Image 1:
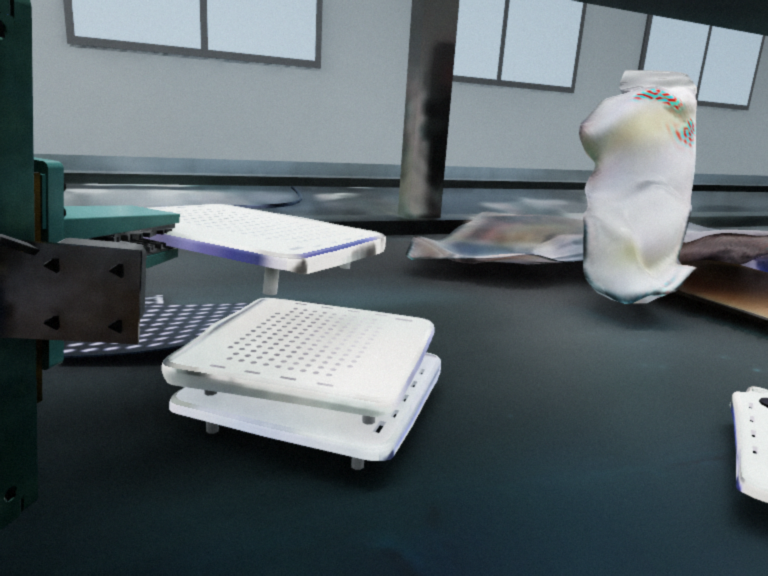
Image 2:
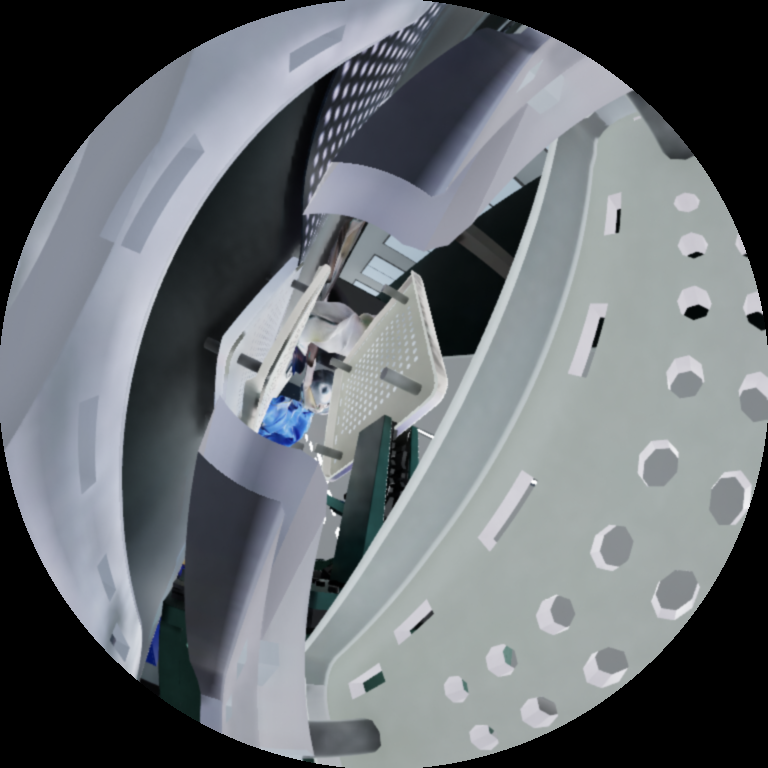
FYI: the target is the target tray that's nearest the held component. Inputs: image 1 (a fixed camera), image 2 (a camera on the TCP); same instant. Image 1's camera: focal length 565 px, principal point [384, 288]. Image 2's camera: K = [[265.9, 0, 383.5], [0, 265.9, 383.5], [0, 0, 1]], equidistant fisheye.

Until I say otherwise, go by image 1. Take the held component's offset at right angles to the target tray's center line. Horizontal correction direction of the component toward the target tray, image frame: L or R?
R
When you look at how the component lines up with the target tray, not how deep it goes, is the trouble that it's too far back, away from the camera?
Yes
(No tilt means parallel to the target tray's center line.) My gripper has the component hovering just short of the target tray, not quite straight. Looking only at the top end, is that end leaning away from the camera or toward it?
Away from the camera.
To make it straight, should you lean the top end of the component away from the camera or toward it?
toward
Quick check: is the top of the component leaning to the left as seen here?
No.
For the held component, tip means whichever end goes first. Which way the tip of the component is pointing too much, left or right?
It points too much to the left.
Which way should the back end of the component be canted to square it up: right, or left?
It should be canted left.
